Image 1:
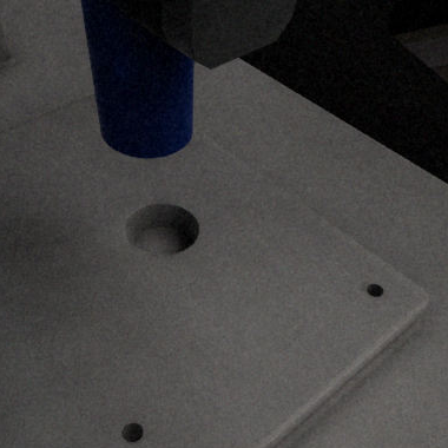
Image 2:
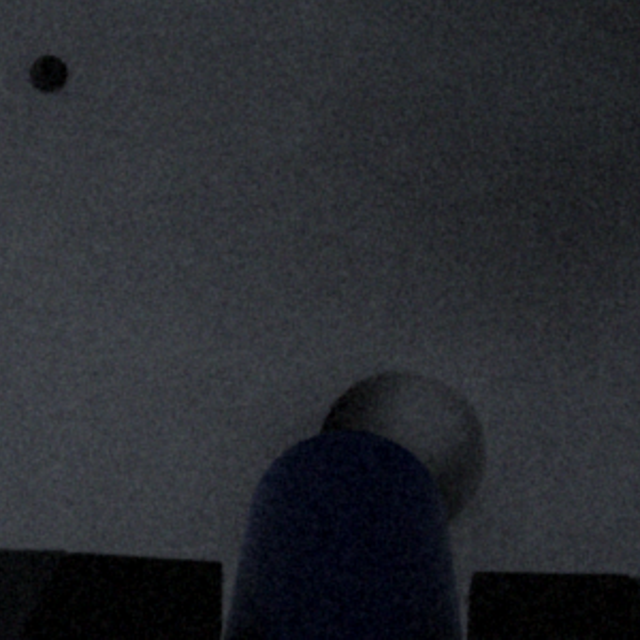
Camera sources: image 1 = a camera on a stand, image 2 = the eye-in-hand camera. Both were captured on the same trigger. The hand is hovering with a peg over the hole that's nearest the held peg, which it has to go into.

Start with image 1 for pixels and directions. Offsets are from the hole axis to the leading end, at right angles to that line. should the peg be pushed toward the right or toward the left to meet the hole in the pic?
toward the right
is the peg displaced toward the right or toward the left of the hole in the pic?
toward the left
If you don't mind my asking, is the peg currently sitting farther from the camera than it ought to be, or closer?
closer
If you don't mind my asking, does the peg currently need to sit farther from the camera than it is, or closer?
farther
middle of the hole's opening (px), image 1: (161, 228)
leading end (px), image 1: (147, 131)
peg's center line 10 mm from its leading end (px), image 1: (143, 73)
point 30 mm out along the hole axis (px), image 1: (154, 101)
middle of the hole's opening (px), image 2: (402, 454)
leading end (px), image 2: (347, 526)
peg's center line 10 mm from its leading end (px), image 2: (345, 590)
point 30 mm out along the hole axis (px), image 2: (415, 610)
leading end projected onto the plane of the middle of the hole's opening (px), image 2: (349, 391)
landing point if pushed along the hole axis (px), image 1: (156, 253)
